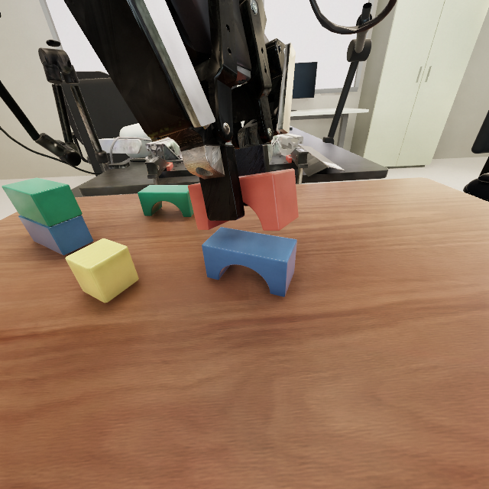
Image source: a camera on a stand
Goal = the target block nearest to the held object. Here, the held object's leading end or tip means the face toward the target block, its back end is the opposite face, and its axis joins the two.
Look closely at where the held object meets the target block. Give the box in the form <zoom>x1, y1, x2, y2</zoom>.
<zoom>170, 140, 360, 330</zoom>
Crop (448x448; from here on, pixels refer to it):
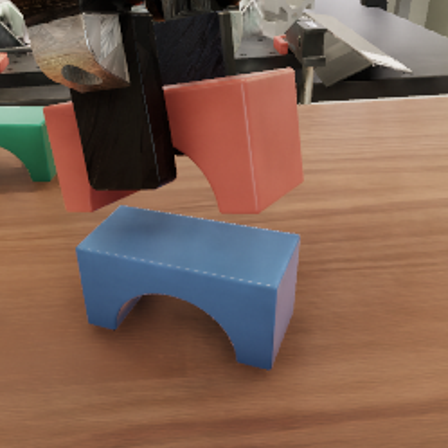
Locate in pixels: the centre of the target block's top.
x=187, y=240
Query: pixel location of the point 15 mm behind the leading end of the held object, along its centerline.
x=172, y=143
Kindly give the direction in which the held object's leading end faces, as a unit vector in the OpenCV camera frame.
[0.15, 0.94, 0.31]
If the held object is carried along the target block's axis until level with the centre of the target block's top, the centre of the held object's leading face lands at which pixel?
x=182, y=245
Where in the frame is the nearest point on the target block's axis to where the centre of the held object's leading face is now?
x=185, y=193
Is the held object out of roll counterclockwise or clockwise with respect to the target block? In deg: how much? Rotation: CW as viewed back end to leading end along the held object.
8 deg clockwise
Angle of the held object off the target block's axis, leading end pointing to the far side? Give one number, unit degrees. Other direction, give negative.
-14
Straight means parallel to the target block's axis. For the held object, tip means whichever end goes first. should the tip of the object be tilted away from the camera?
yes
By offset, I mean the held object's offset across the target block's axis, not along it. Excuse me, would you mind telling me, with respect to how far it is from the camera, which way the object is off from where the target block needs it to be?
Too near the camera
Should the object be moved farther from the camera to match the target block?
Yes
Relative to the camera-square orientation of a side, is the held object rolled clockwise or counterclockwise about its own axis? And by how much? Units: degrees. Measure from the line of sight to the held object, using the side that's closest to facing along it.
34 deg clockwise
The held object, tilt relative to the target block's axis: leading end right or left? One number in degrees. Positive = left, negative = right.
-6
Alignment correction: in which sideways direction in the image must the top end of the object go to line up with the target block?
Right
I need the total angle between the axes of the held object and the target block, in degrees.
15
